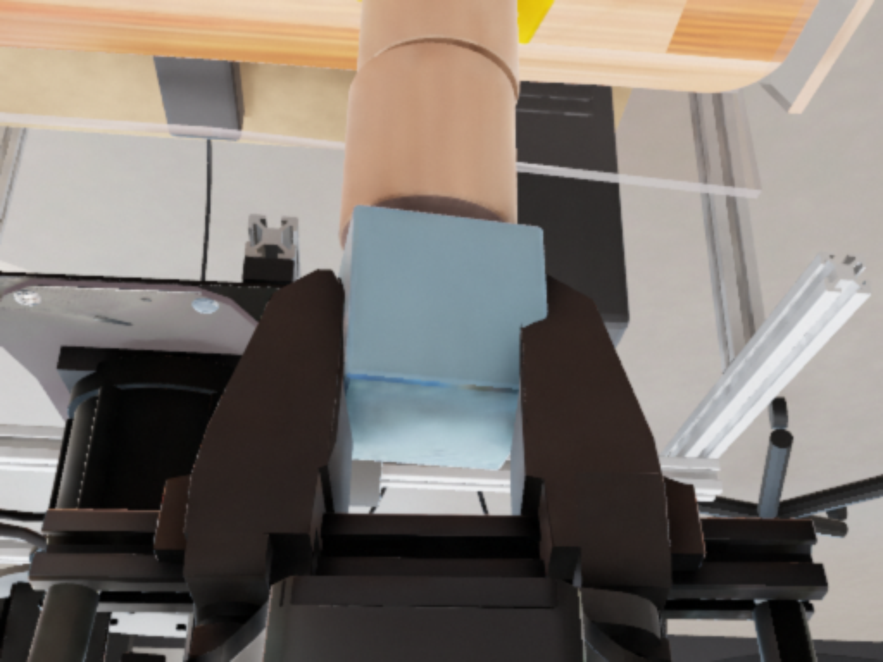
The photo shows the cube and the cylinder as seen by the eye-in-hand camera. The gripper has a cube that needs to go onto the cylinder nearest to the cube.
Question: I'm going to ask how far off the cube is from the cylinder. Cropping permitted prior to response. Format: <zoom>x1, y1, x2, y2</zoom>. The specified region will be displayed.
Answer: <zoom>290, 170, 620, 500</zoom>
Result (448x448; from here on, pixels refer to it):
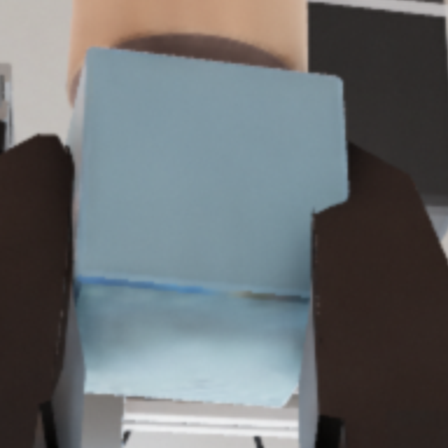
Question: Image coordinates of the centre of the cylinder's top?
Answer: (187, 101)
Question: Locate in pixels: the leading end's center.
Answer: (191, 130)
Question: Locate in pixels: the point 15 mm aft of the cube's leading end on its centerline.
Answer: (189, 241)
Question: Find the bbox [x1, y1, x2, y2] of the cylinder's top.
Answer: [65, 30, 309, 162]
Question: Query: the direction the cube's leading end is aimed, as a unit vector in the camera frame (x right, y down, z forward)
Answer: [0.01, -0.87, 0.48]
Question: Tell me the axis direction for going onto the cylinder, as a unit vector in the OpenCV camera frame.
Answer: [0.01, -0.89, 0.46]
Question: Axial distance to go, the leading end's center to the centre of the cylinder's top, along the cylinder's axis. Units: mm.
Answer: 3 mm
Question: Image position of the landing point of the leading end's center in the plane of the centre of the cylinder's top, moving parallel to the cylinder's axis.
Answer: (191, 105)
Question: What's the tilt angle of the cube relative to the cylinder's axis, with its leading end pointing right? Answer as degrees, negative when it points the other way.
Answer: -0.4
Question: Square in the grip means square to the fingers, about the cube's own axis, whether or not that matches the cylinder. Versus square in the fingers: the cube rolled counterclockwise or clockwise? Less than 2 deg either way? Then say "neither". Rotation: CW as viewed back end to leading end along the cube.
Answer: Clockwise
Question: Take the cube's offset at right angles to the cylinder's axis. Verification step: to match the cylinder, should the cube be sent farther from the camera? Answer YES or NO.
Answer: NO
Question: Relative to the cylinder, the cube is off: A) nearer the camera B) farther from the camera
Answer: B
